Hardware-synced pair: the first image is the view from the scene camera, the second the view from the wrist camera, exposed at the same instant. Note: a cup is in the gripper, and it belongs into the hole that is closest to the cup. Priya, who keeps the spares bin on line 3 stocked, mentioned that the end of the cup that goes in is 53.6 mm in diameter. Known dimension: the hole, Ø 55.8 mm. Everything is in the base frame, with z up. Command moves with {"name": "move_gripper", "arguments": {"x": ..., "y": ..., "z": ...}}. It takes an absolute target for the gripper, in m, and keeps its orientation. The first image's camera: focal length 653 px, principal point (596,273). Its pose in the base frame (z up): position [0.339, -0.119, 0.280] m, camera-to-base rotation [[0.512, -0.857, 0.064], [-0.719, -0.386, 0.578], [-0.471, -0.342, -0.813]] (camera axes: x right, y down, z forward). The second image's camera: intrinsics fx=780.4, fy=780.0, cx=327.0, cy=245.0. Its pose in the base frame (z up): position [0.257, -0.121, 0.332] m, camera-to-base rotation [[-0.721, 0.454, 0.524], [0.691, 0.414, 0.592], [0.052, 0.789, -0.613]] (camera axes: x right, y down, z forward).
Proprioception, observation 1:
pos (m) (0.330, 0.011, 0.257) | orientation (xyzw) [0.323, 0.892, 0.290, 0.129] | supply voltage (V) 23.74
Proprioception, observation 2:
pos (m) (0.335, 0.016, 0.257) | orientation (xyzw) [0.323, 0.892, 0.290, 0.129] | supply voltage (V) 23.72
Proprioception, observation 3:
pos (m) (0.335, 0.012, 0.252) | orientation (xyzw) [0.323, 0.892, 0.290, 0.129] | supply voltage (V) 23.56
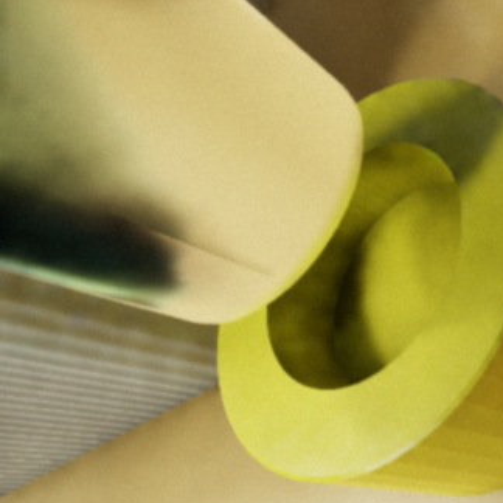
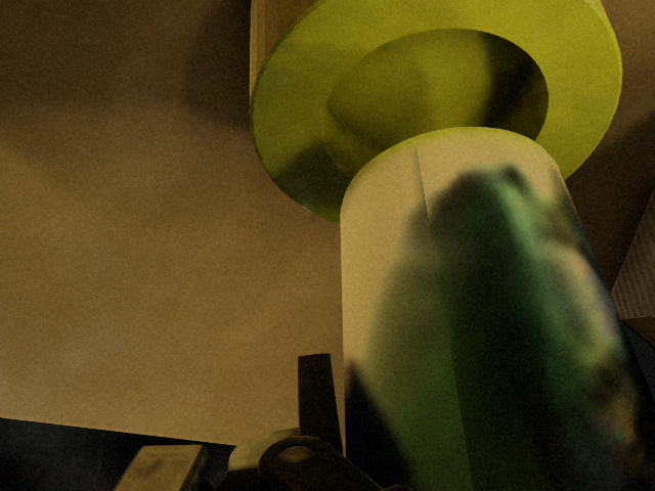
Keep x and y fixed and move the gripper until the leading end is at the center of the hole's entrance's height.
{"name": "move_gripper", "arguments": {"x": 0.335, "y": 0.012, "z": 0.233}}

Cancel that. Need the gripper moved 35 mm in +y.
{"name": "move_gripper", "arguments": {"x": 0.335, "y": 0.047, "z": 0.252}}

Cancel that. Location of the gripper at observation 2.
(0.335, 0.016, 0.257)
